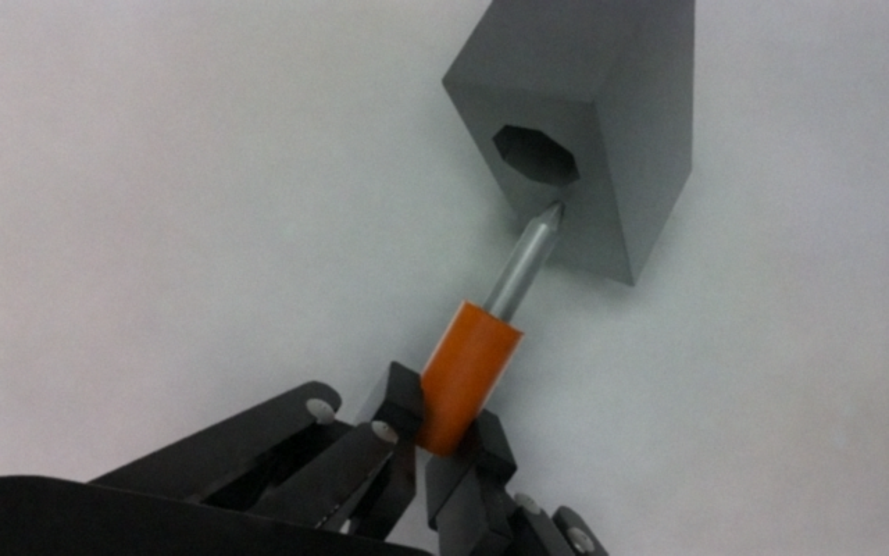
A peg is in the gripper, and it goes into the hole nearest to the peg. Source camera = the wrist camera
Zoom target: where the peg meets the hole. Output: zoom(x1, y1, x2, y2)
zoom(380, 0, 830, 450)
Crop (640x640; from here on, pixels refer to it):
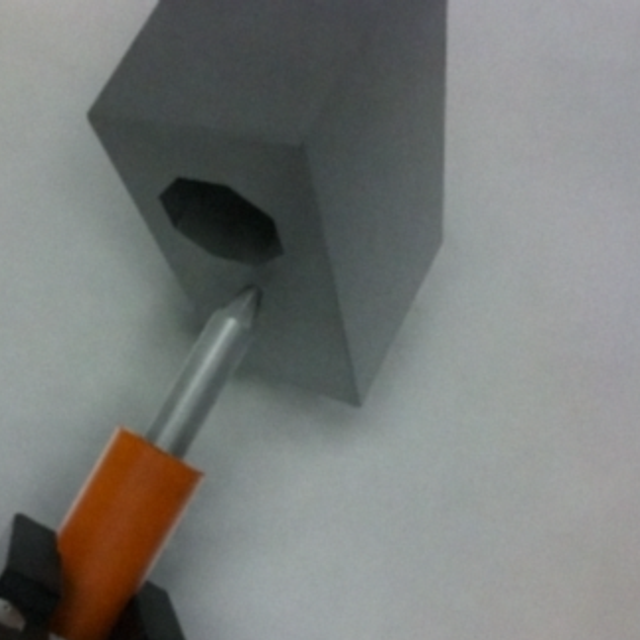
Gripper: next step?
Swing the peg's rear end 12° toward the viewer, pivoting on its leading end. Shift the peg 8.2 mm to the left and 9.1 mm toward the viewer. Then slide it straight in.
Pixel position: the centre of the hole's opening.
(219, 224)
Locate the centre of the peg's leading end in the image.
(255, 286)
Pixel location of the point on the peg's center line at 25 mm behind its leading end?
(165, 442)
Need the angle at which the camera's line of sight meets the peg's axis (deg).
77
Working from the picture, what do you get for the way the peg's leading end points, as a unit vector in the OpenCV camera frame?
[0.50, -0.87, -0.03]
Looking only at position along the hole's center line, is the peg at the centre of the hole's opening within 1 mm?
Yes
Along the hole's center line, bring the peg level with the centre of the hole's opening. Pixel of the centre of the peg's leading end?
(258, 281)
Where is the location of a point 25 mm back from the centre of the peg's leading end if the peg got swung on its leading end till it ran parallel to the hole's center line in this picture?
(170, 442)
